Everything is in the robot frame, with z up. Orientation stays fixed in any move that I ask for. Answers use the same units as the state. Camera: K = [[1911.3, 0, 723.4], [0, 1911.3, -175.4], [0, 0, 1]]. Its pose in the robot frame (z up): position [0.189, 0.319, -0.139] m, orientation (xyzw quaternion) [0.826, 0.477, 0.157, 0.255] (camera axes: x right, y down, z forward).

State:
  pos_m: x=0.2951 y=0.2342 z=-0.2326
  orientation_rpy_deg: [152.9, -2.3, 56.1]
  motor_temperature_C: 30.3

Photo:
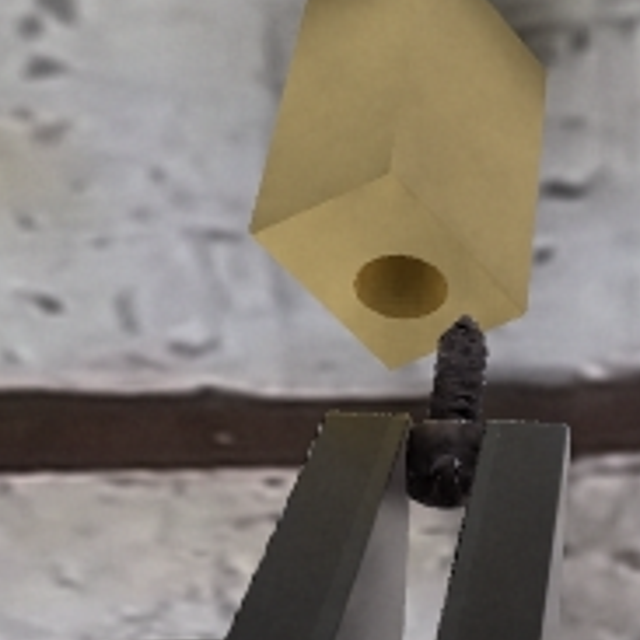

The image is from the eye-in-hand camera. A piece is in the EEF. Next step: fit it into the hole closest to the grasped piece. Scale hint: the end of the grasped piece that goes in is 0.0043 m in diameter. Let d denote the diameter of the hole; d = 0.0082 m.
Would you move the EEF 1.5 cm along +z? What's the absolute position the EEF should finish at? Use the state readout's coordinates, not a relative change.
x=0.2951 y=0.2342 z=-0.2176
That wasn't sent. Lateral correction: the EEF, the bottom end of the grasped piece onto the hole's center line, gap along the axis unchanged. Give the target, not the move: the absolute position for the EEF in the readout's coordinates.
x=0.2930 y=0.2283 z=-0.2326
